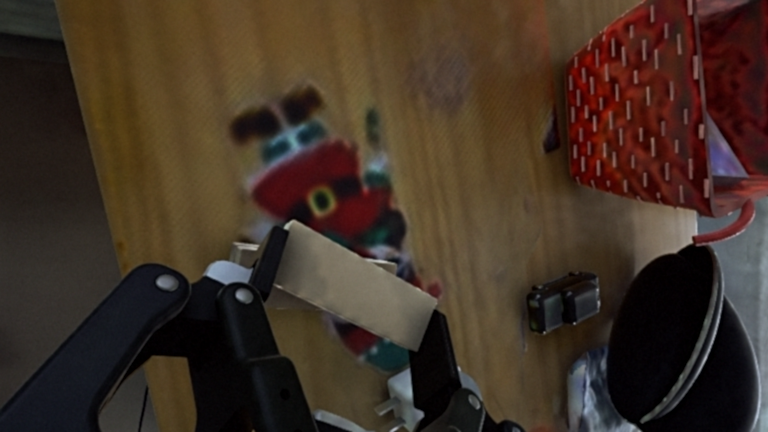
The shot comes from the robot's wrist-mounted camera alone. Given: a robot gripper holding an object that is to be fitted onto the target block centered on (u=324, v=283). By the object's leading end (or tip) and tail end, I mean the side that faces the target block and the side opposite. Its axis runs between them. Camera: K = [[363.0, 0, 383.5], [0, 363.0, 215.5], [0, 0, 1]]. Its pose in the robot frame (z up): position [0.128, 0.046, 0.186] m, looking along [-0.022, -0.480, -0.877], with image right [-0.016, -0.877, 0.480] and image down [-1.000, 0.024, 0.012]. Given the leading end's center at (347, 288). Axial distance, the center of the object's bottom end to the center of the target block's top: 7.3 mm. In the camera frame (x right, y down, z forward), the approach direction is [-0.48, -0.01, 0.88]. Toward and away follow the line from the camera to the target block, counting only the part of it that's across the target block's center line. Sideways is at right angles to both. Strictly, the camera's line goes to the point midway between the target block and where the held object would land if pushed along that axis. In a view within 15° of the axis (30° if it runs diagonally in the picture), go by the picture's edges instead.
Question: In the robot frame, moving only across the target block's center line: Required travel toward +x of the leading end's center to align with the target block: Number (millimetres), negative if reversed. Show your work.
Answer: Move toward the bottom of the picture ≈ 2.6 mm, along [-0.86, 0.51, 0.00]
Move further from the camera ≈ -8.2 mm, along [-0.51, -0.86, 0.00]
x: 2.6 × -0.86 + -8.2 × -0.51 = 1.9 mm
Answer: 1.9
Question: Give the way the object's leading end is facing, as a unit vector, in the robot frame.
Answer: [-0.15, -0.04, -0.99]
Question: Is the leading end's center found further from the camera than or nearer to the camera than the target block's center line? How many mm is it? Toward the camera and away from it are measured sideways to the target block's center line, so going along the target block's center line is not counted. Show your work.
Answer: Leading end at (347, 288), target block at (324, 283)
Gap along the axis ≈ 7.3 mm
Pushed straight on, it lands at (341, 285)
Its miss has a component of 16.3 px further from the camera
Scale that way ≈ 1.99 px/mm
Offset = 16.3 / 1.99 = 8.2 mm
Answer: 8.2 mm further
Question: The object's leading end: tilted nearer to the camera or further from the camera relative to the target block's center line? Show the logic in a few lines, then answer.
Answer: Leading end at (347, 288)
10 mm back along its center line: (355, 289)
If it were straight, that would be at (356, 292)
The difference has a component of 2.3 px nearer to the camera
At about 2.1 px/mm, that's 2.3 / 2.1 = 1.1 mm
Its tail end leans asin(1.1 / 10) = 6° that way, so its leading end points further from the camera
Answer: further
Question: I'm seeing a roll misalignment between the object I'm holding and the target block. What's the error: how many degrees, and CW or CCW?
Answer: 22° CW
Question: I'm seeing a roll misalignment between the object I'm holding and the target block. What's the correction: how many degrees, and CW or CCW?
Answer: 22° CCW
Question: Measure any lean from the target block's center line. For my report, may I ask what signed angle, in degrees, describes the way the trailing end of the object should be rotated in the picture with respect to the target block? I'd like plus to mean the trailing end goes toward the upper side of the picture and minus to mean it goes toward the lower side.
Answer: -7°
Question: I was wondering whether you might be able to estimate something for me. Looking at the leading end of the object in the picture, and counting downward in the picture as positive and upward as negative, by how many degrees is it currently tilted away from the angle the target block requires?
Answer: +7°
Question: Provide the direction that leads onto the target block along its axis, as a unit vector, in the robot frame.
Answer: [0.00, 0.00, -1.00]
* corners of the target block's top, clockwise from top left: (240, 247), (398, 263), (391, 312), (230, 308)
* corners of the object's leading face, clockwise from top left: (286, 223), (422, 297), (403, 347), (256, 276)
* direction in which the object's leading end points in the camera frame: [-0.44, 0.14, 0.89]
